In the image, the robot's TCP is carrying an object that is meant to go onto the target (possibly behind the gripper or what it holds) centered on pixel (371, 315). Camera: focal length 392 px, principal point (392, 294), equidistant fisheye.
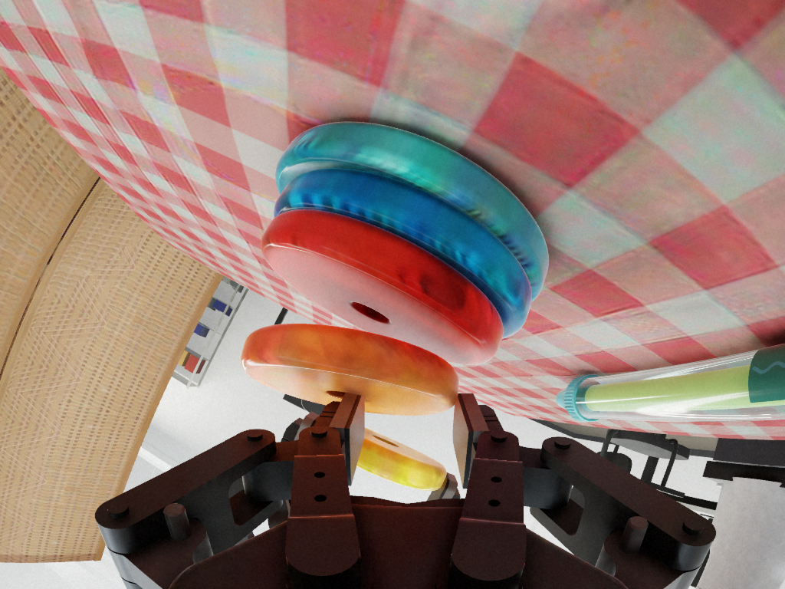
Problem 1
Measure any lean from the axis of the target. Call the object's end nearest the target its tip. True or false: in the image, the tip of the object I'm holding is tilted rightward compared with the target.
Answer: False
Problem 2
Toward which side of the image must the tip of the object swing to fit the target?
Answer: Right
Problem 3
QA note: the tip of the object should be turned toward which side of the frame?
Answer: Right
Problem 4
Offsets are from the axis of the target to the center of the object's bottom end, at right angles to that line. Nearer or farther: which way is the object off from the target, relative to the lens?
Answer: Farther
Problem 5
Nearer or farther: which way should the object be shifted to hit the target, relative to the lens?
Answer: Nearer
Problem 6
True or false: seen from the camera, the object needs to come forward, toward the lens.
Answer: True
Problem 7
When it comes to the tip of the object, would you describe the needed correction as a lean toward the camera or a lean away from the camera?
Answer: Toward
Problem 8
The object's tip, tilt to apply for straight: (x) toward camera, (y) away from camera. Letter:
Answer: x
